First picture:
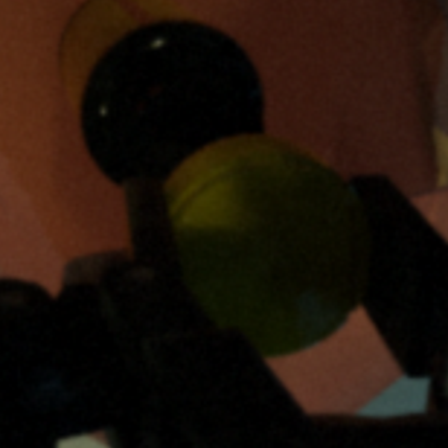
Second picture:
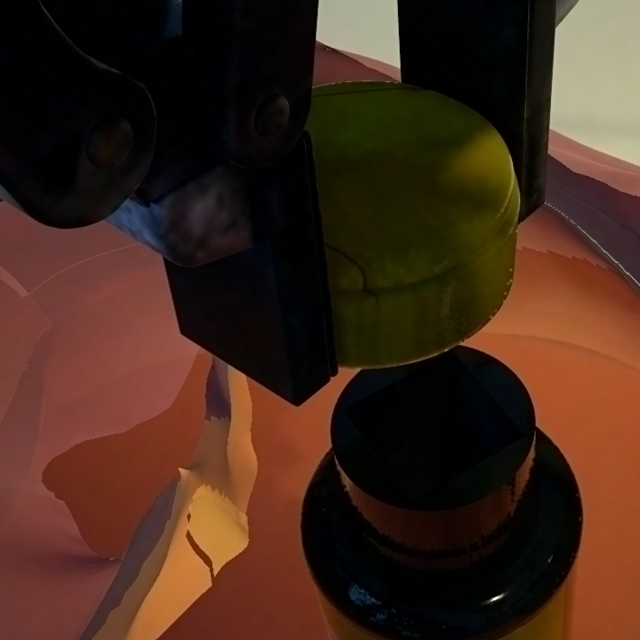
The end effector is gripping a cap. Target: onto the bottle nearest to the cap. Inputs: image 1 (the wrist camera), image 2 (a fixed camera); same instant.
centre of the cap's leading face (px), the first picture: (250, 228)
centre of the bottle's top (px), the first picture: (198, 144)
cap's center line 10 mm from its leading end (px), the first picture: (261, 251)
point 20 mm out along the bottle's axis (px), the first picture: (220, 172)
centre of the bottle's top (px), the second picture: (433, 422)
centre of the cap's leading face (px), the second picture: (370, 263)
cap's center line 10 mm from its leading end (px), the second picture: (365, 206)
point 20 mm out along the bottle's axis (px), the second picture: (425, 343)
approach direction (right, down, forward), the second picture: [-0.01, 0.62, 0.79]
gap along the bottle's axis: 35 mm
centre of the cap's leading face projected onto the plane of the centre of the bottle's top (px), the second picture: (390, 411)
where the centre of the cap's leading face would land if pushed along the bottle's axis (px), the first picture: (207, 171)
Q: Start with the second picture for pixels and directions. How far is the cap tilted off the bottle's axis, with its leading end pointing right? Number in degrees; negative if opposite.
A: -2.1
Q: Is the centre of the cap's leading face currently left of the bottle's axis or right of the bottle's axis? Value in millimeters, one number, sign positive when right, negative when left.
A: -6
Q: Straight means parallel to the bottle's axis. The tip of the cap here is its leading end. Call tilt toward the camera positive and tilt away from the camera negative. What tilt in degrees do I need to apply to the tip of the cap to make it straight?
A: -5.1°
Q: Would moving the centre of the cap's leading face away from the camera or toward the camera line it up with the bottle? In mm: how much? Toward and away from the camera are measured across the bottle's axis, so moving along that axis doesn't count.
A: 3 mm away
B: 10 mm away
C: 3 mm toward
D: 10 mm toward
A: C
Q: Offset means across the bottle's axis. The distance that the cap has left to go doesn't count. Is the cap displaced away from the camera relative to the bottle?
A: Yes
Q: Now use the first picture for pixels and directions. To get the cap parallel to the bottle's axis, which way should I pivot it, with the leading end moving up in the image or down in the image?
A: down
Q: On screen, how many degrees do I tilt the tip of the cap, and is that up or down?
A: 2.3°, down
